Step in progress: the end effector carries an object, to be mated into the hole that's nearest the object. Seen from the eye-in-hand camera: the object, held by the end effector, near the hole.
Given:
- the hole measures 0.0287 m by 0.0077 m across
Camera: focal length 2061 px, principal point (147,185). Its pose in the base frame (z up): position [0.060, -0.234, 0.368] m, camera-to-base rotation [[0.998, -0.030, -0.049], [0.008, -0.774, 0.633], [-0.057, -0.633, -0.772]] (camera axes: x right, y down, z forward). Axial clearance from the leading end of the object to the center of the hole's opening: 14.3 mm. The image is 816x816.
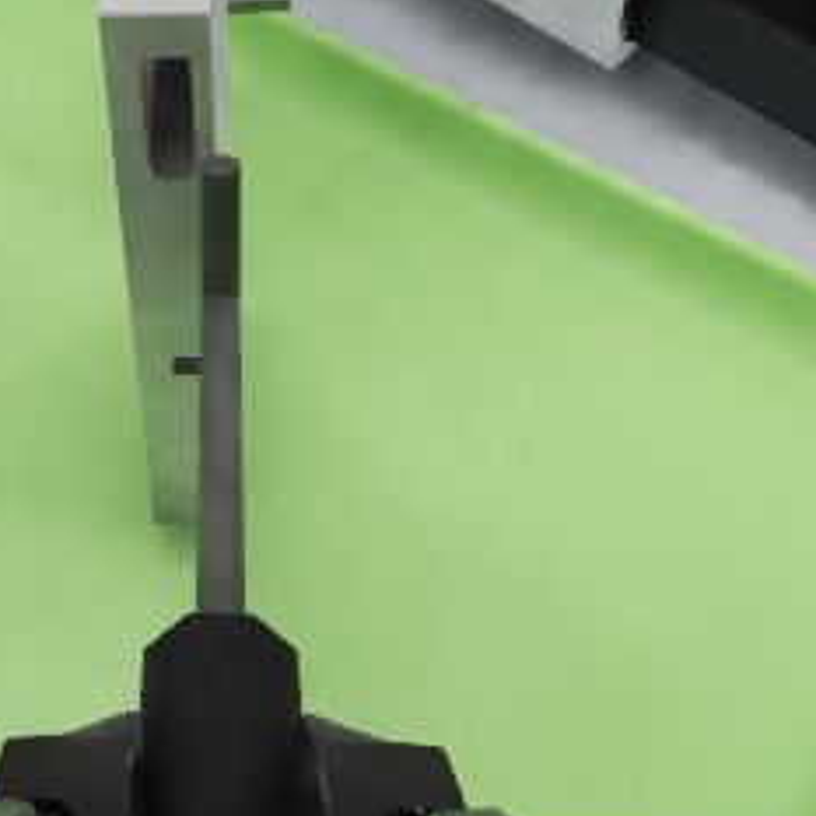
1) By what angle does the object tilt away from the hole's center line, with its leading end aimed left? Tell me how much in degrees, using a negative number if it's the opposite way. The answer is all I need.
0

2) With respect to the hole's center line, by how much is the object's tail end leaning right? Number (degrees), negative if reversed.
0

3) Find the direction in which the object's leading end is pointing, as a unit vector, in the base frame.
[0.00, 0.91, -0.42]

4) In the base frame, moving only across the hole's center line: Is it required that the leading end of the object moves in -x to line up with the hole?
Yes

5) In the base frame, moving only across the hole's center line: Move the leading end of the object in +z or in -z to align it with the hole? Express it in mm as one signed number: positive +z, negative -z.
10.0

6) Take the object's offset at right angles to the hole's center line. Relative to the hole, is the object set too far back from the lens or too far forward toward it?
Too far back from the lens, 9.5 mm.

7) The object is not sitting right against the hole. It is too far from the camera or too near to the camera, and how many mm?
Too far from the camera, by 9.5 mm.

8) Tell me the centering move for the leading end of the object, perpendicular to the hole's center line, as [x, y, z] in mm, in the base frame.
[-8.0, 0.3, 10.0]

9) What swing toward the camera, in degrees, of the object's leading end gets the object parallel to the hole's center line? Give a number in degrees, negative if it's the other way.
25

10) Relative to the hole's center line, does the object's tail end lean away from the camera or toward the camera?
Toward

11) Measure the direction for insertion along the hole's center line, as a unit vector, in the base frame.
[0.03, 1.00, 0.00]

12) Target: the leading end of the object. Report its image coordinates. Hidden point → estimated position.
(220,233)

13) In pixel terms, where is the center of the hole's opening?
(168,120)

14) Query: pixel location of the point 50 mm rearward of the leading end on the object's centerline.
(220,409)

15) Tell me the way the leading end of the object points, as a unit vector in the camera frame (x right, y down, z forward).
[0.03, -0.44, 0.90]

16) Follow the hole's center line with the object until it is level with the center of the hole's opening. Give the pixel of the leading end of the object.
(222,162)

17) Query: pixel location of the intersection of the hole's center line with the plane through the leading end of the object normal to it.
(165,193)
